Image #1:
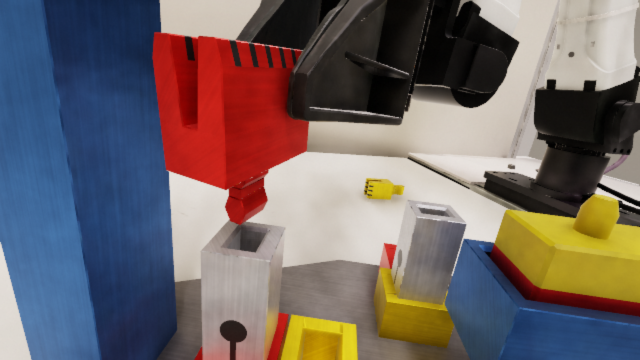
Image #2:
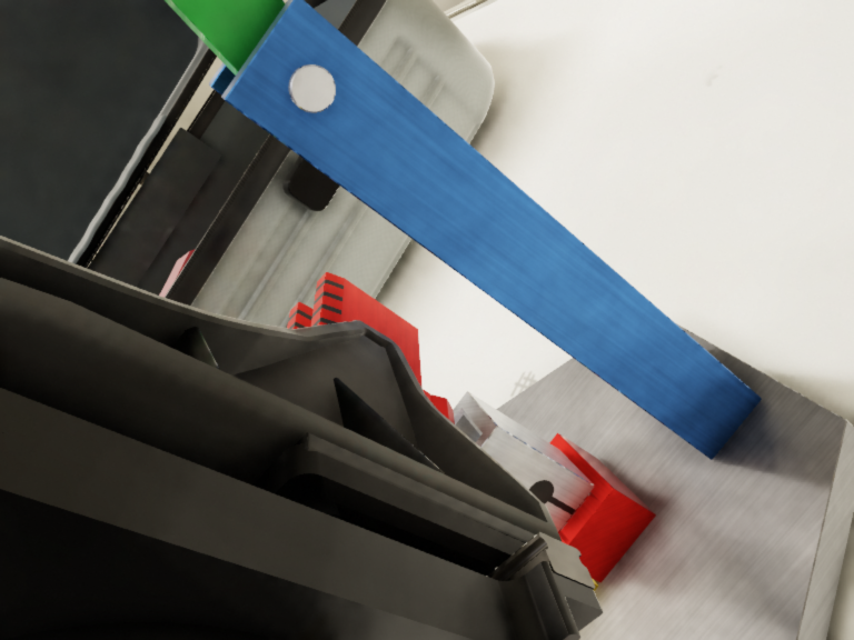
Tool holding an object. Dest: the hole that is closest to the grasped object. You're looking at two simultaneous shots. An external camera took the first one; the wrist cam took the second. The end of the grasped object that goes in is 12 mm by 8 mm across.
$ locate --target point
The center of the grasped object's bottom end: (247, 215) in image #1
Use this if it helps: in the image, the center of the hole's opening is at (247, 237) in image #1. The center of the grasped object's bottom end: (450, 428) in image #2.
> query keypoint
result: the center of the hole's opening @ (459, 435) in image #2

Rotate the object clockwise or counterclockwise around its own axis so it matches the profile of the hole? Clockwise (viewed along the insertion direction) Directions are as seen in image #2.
Counterclockwise
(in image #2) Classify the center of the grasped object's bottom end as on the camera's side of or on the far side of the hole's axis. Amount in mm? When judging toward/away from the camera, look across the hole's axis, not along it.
3.1 mm to the camera's side
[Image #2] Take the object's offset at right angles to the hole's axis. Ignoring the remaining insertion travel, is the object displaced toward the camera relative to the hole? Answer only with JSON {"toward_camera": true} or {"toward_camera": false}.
{"toward_camera": true}
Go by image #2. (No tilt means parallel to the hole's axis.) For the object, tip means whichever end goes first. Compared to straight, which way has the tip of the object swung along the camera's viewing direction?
Toward the camera
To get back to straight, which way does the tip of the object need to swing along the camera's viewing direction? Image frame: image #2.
Away from the camera
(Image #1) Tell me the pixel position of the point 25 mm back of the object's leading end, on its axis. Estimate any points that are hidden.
(246, 142)
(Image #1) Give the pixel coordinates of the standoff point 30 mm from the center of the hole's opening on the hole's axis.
(250, 147)
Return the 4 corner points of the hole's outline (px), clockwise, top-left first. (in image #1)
(239, 225), (268, 229), (256, 251), (222, 246)
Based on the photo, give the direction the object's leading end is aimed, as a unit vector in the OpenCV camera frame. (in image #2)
[0.75, 0.52, 0.41]
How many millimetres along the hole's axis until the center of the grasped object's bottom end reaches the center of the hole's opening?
6.4 mm
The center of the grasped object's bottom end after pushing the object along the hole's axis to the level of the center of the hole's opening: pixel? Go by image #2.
(466, 437)
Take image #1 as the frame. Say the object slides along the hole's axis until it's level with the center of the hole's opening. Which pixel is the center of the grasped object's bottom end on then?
(246, 232)
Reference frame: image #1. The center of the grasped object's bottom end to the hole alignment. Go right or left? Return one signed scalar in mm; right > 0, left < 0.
+0.3
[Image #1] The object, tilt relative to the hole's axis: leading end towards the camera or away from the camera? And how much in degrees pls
5° away
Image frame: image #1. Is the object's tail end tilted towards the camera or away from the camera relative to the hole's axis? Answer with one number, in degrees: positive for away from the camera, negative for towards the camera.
-5
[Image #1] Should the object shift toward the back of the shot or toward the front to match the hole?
Toward the front
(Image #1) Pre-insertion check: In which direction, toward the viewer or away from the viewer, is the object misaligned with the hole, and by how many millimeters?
Away from the viewer, 3.1 mm
